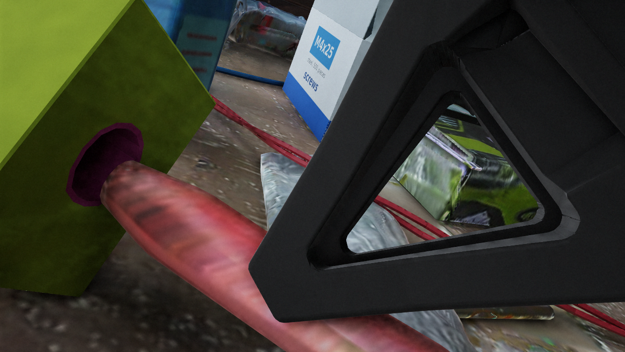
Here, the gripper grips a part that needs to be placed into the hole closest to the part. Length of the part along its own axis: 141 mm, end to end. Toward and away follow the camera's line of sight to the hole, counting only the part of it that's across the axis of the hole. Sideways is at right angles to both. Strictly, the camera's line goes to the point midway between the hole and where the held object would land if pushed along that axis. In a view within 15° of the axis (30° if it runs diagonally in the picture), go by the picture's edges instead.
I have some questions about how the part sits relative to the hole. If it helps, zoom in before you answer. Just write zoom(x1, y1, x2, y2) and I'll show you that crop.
zoom(0, 30, 310, 340)
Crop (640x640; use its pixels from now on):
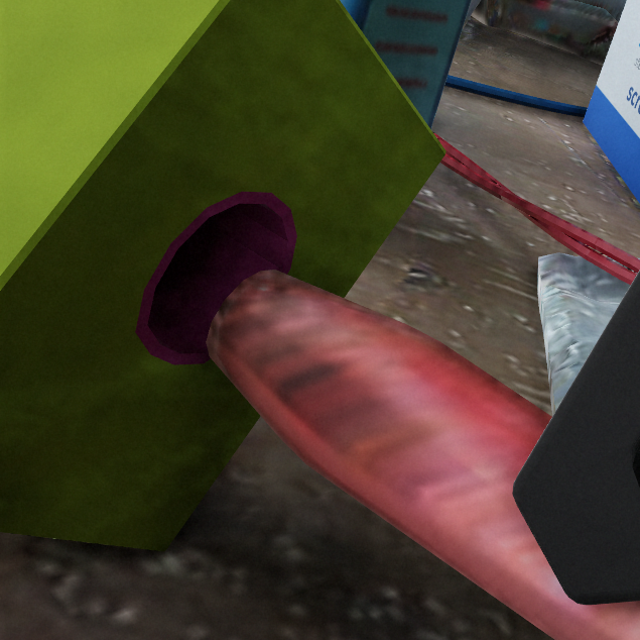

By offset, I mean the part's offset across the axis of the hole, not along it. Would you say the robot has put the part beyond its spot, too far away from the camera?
Yes

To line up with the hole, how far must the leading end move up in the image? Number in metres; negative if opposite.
0.0021

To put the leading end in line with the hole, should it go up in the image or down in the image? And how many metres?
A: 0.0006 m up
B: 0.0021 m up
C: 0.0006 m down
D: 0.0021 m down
B

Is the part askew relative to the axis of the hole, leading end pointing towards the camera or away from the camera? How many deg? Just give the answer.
Towards, 1°

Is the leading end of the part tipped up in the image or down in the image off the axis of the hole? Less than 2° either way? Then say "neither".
neither

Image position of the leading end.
x=248, y=315

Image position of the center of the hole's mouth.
x=222, y=280

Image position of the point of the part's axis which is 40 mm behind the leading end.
x=494, y=484

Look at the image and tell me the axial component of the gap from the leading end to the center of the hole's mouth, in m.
0.0053 m

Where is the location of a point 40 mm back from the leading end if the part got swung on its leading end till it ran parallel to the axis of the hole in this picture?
x=497, y=477

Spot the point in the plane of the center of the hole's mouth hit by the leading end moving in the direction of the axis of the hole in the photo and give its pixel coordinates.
x=217, y=296
